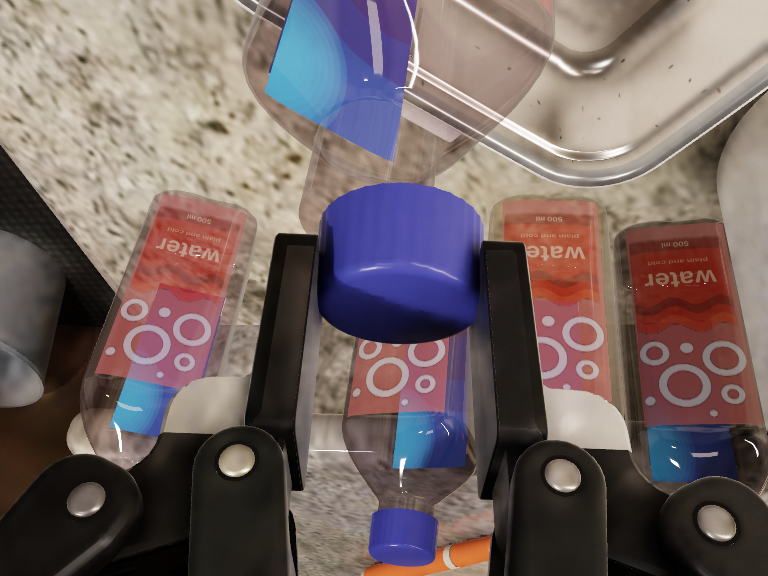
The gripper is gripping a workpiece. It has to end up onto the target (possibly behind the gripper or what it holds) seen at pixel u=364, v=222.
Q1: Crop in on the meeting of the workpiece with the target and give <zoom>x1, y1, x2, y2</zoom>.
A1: <zoom>250, 50, 590, 390</zoom>
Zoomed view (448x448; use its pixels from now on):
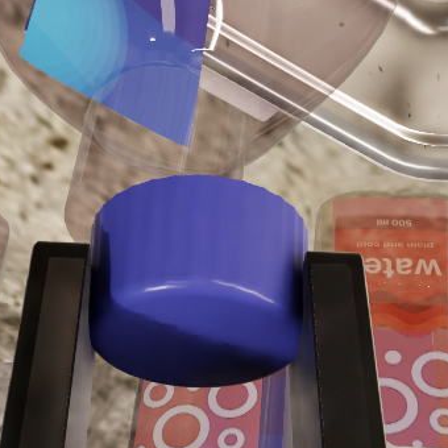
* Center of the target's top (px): (151, 227)
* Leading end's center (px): (199, 240)
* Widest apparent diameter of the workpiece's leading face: 217 px
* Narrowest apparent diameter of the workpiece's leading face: 121 px
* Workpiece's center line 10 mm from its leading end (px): (196, 301)
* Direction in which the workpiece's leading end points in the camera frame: [0.04, -0.87, 0.49]
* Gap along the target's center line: 0.31 cm
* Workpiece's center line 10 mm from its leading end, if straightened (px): (192, 296)
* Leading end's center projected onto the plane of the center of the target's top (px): (201, 224)
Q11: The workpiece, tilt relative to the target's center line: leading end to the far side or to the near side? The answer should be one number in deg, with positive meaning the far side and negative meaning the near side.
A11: -6
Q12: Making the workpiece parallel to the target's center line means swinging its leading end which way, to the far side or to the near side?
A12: Far side
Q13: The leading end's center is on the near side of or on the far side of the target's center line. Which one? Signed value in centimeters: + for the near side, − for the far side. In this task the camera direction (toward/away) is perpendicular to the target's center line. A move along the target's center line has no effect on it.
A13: 0.24
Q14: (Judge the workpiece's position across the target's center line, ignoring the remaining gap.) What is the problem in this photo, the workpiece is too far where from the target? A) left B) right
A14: B
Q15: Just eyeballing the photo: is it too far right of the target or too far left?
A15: It's too far right.
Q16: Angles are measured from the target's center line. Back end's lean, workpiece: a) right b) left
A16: a
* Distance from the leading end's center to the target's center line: 0.75 cm
